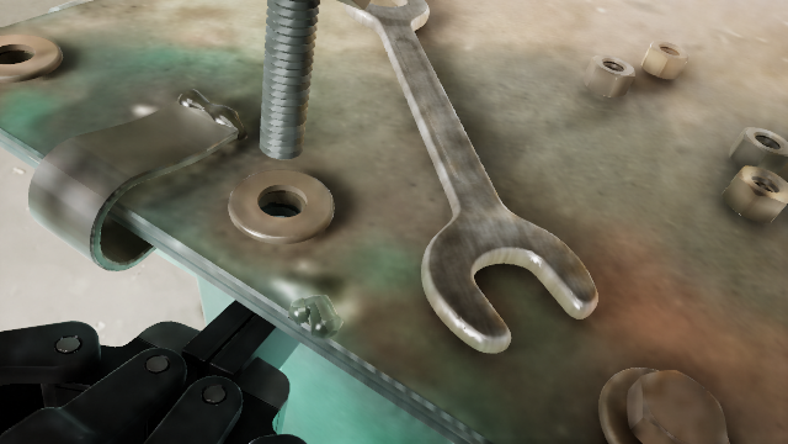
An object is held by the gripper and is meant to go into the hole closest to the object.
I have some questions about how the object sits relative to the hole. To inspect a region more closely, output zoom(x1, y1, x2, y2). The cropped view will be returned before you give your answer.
zoom(120, 0, 420, 300)
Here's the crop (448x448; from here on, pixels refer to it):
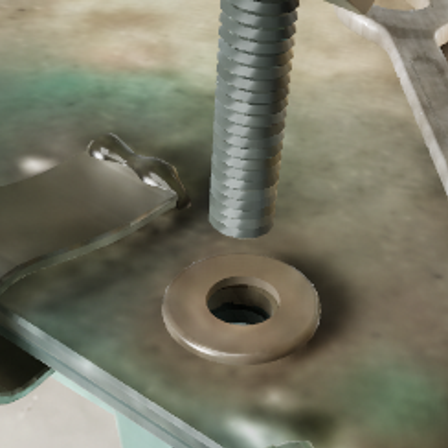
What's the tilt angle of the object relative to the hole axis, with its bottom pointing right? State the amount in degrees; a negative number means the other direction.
-3
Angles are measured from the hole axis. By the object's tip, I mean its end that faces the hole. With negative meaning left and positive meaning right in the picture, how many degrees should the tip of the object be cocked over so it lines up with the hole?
3°
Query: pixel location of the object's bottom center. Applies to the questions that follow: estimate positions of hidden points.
[241, 223]
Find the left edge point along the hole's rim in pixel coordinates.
[205, 299]
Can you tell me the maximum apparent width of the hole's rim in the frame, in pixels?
74 px
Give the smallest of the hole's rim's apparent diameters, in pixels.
49 px
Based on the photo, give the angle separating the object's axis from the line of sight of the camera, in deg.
54°
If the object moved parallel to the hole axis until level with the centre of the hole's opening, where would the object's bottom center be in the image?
[239, 298]
